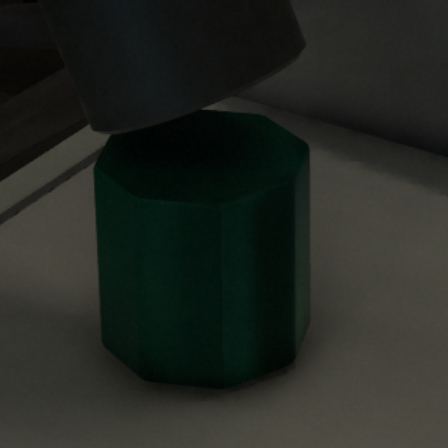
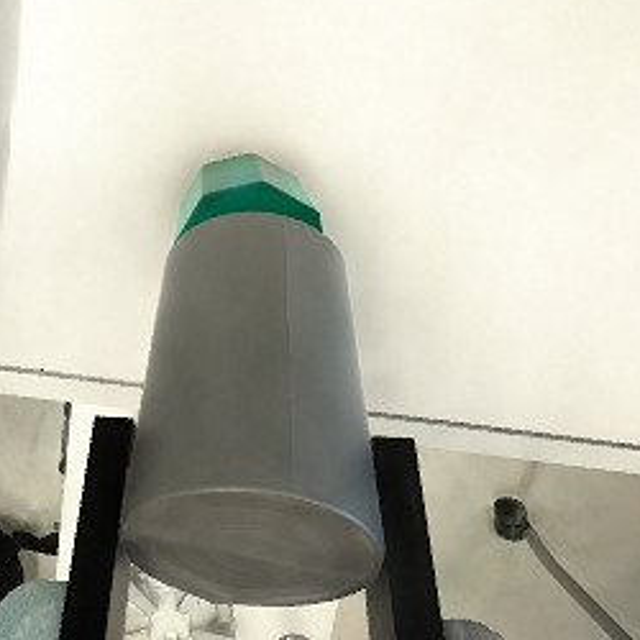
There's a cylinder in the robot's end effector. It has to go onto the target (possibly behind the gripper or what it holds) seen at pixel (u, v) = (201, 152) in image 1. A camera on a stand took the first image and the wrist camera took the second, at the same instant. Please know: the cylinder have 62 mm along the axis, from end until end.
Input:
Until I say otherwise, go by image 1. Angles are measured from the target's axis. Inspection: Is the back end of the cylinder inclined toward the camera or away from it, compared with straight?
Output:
The back end is inclined 16° away from the camera.
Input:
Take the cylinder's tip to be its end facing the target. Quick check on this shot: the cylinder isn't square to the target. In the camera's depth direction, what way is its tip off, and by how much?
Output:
Toward the camera, 16°
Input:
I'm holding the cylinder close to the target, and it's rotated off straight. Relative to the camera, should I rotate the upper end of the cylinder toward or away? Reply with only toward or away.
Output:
toward
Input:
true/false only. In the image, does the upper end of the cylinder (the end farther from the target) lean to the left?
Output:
true
